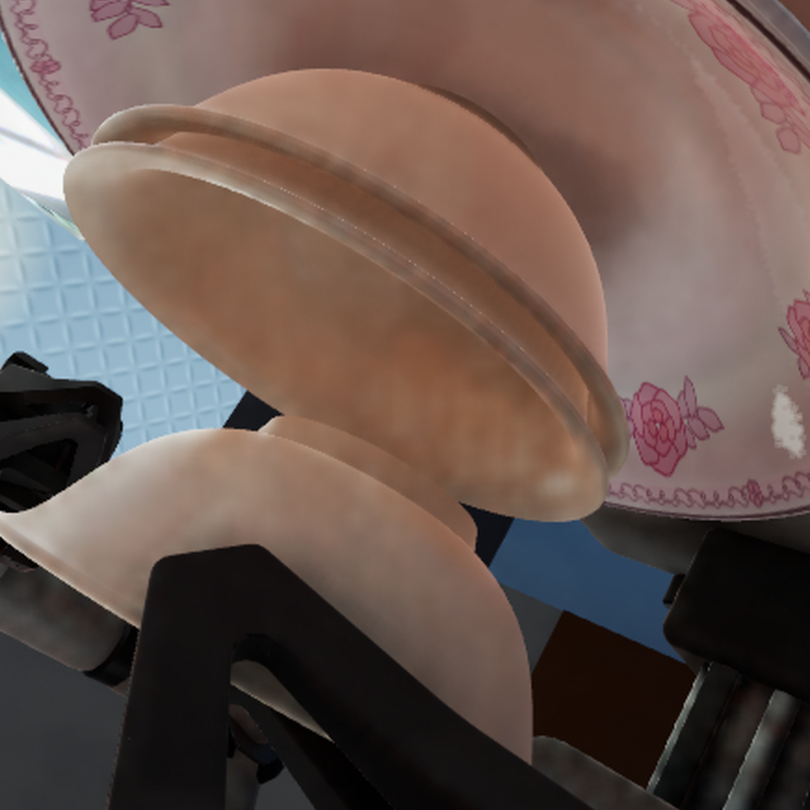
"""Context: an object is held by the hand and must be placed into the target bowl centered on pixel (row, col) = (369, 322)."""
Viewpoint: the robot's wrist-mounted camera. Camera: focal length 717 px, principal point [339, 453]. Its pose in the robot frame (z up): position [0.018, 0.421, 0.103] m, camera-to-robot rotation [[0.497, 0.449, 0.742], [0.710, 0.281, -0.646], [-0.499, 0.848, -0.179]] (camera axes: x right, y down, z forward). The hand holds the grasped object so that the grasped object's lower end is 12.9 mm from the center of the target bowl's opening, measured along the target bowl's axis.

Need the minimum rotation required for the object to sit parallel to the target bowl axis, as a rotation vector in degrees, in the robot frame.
[3, 3, 0]

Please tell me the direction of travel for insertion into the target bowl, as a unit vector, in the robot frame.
[0.00, 0.00, -1.00]

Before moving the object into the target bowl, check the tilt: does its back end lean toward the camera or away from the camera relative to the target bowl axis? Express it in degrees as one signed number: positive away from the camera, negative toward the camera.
-4

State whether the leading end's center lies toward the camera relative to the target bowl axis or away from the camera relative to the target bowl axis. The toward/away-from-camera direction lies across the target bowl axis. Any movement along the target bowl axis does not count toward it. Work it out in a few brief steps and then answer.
Leading end at [370, 481], target bowl at [322, 369]
Gap along the axis ≈ 12.9 mm
Pushed straight in, it lands at [400, 428]
Its miss has a component of 11.8 px away from the camera
Scale that way ≈ 1.26 px/mm
Offset = 11.8 / 1.26 = 9.4 mm
Answer: Away

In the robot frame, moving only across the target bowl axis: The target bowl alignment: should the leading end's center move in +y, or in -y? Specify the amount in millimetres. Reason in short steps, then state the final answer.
Move right ≈ -19.8 mm, along [0.66, 0.75, 0.00]
Move away from the camera ≈ -9.4 mm, along [0.75, -0.66, 0.00]
y: -19.8 × 0.75 + -9.4 × -0.66 = -8.6 mm
Answer: -y, 8.6 mm

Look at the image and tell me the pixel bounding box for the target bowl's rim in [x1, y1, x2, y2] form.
[81, 169, 580, 507]

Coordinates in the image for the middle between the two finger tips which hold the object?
[201, 571]

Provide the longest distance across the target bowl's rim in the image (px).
580 px

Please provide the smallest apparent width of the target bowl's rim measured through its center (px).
165 px

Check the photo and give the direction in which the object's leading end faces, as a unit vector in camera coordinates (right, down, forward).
[0.48, -0.84, 0.26]

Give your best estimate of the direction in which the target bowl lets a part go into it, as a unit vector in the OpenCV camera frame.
[0.50, -0.85, 0.18]

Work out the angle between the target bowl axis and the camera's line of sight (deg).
75°
